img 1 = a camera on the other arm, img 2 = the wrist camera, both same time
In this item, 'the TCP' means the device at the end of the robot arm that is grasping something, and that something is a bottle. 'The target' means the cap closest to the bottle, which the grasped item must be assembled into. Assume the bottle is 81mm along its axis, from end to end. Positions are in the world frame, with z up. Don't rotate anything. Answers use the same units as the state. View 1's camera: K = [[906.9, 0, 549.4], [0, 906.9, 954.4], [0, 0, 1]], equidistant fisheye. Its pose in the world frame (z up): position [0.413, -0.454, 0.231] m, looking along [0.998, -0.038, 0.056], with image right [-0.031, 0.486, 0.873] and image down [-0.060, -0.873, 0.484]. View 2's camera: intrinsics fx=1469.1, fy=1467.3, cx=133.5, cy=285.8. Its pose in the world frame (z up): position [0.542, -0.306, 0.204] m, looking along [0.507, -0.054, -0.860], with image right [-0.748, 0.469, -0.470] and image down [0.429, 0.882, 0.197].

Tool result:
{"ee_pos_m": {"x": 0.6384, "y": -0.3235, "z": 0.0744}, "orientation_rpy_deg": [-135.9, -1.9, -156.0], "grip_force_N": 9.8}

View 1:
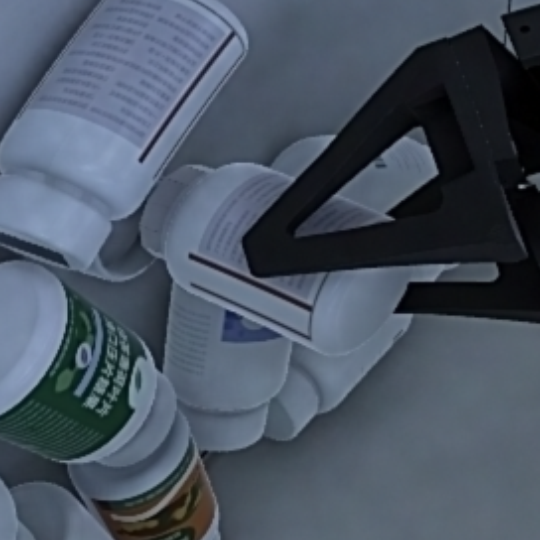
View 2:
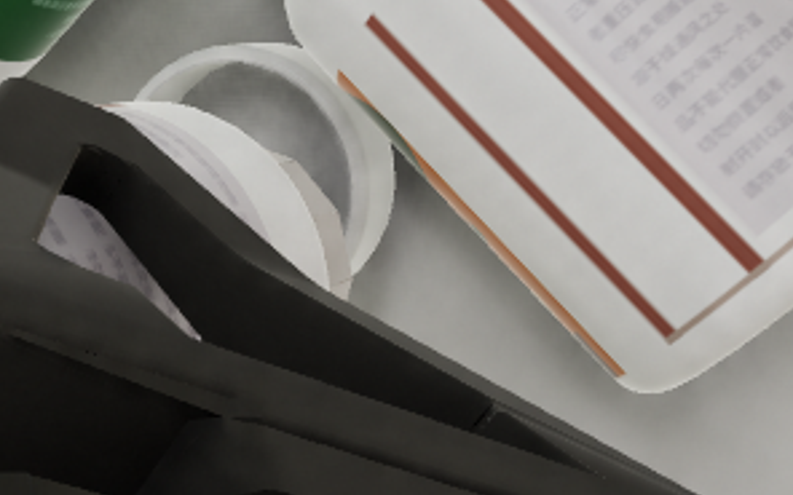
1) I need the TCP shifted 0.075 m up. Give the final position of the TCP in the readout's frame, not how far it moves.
{"x": 0.6384, "y": -0.3235, "z": 0.1494}
